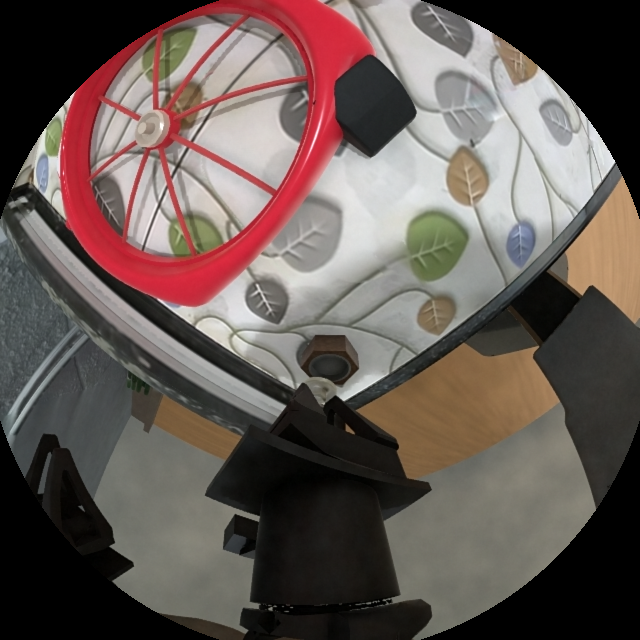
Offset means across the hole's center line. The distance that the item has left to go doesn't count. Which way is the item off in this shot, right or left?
It's off to the left.
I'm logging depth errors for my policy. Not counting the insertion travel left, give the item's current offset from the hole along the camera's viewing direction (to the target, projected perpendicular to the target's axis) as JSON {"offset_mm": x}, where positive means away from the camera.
{"offset_mm": 11.8}
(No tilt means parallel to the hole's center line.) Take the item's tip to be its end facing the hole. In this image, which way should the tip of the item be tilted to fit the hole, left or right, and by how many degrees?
Left, 5 degrees
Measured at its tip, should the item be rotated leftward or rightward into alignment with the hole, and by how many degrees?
Leftward, 5°
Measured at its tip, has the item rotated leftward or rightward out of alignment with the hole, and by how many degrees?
Rightward, 5°
